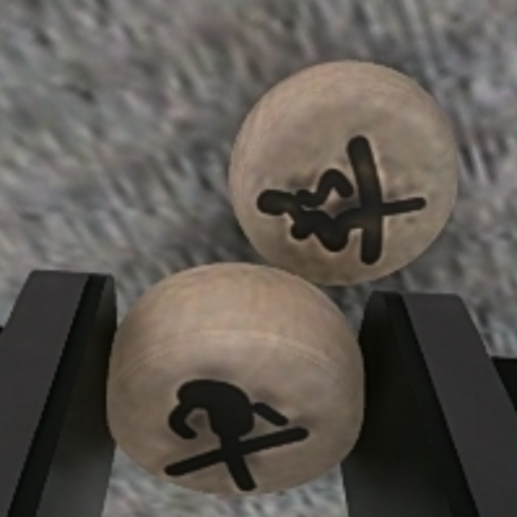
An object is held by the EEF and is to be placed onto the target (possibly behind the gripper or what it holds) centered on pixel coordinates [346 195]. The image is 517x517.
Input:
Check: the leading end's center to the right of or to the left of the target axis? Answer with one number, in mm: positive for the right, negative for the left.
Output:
-14
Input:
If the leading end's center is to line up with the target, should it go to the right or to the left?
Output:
right
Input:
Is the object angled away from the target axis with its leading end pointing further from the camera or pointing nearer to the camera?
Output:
nearer
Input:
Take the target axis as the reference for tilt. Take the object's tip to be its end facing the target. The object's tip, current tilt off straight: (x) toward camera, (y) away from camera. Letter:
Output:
x
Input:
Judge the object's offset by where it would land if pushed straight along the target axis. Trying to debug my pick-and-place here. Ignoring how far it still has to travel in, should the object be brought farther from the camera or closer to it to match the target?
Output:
Closer
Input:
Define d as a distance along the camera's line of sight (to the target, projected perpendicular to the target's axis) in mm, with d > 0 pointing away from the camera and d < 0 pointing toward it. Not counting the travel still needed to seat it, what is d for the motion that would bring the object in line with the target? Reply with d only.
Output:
-10
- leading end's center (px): (234, 345)
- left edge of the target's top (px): (235, 211)
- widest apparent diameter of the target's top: 228 px
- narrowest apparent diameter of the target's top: 199 px
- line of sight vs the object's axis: 46°
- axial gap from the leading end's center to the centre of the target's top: 11 mm
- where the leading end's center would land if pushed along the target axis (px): (234, 289)
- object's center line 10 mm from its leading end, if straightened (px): (232, 411)
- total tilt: 10°
